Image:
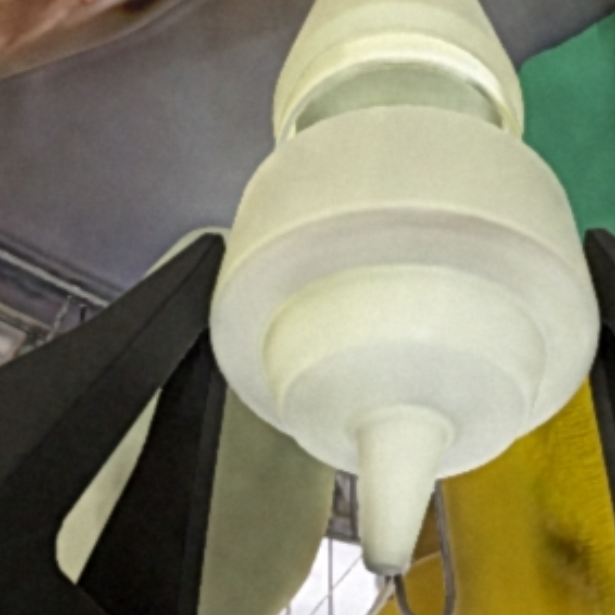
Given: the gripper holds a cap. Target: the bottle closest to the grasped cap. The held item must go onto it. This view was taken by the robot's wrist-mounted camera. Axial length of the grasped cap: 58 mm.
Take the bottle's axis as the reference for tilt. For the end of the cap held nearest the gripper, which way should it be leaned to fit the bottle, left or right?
right

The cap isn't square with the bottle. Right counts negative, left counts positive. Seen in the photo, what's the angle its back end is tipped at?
2°

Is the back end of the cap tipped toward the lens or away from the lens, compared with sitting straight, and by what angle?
Away from the lens, 7°
